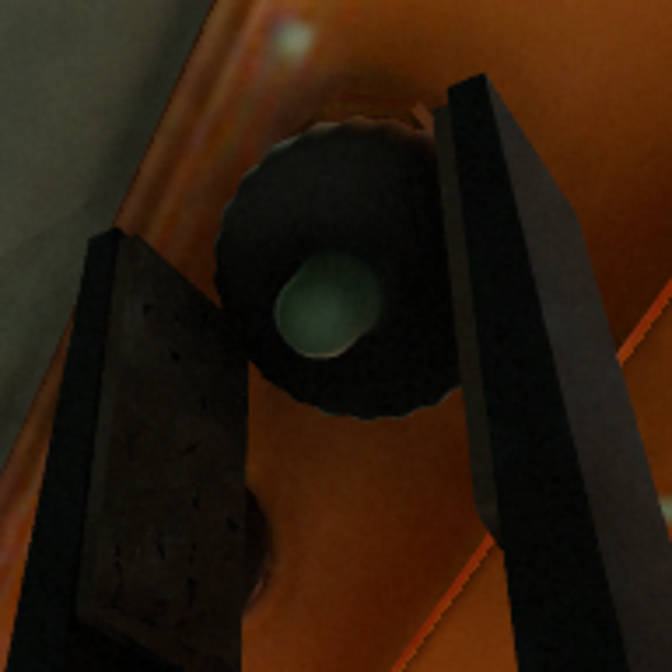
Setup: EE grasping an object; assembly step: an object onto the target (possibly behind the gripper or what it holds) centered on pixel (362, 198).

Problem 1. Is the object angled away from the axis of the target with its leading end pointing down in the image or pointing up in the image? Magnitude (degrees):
Down, 3°
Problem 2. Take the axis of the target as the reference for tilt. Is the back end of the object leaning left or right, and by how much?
Left, 2°
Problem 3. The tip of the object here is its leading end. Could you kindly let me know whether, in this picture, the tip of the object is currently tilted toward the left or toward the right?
The tip is tilted toward the right.
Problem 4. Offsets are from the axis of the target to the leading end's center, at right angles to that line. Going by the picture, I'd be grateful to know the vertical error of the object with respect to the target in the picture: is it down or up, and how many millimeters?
Up, 2.4 mm
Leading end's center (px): (371, 260)
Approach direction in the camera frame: [0.31, -0.31, 0.90]
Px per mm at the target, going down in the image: 6.4
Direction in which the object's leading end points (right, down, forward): [0.35, -0.25, 0.90]
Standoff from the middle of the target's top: 33.2 mm
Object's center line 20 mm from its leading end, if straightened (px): (329, 321)
